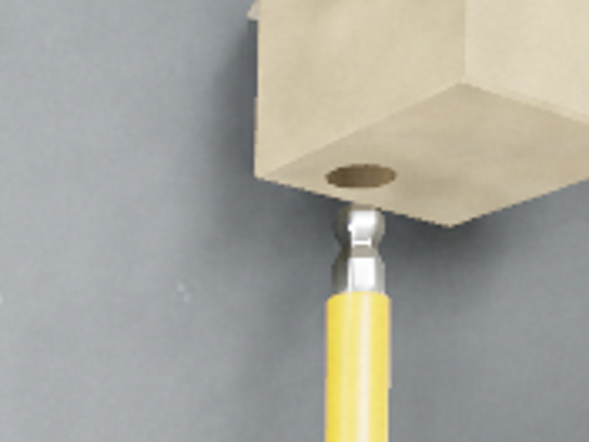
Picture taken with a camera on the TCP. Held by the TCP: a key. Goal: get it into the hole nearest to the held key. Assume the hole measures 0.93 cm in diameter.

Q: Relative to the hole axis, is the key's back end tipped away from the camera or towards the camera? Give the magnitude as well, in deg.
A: 1° towards
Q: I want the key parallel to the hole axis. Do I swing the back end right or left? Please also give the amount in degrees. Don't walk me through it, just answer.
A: 1° left
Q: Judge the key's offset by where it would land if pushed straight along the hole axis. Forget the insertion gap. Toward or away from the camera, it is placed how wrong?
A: Too much toward the camera
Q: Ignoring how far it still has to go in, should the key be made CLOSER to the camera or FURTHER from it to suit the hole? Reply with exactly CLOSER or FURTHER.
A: FURTHER
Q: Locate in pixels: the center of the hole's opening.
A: (361, 177)
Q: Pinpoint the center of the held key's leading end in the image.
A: (358, 209)
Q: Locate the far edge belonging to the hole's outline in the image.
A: (360, 189)
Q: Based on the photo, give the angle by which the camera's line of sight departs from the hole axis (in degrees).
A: 71
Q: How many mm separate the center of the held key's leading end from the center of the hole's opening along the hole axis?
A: 5.8 mm
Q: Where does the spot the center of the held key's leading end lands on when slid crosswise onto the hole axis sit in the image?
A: (359, 221)
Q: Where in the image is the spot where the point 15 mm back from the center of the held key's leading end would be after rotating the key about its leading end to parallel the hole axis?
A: (355, 327)
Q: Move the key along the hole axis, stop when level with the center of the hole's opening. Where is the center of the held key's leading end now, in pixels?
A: (360, 164)
